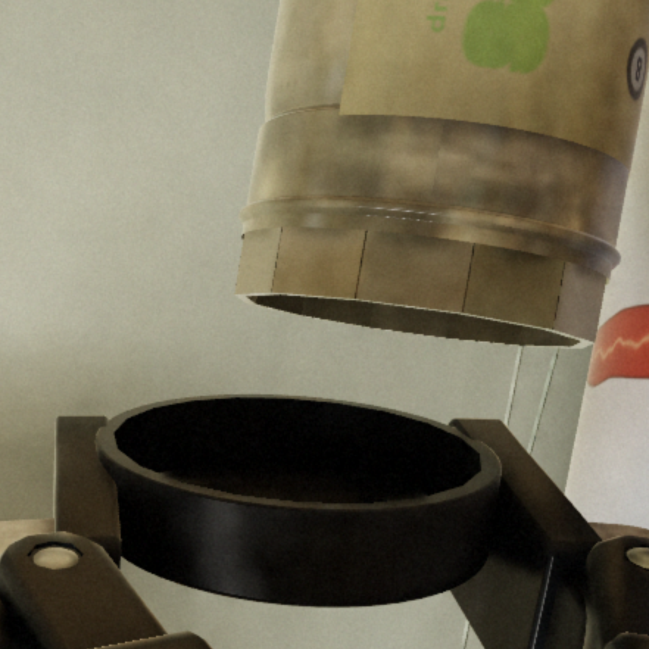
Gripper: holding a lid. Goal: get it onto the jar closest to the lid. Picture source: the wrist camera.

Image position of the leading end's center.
[293, 443]
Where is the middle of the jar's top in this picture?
[408, 321]
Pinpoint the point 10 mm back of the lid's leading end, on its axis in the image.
[287, 517]
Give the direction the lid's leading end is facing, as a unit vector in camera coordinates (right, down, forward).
[0.02, -0.96, -0.29]
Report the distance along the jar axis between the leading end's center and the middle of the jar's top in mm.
17.3 mm
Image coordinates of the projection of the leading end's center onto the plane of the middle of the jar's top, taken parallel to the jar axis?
[316, 307]
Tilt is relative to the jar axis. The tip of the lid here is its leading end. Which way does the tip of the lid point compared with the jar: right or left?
Left
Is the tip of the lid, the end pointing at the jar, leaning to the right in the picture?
No
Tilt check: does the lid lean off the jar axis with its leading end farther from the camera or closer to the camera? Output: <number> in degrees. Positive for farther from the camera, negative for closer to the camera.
-14.7
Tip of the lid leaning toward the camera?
Yes
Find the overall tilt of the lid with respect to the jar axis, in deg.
15.2
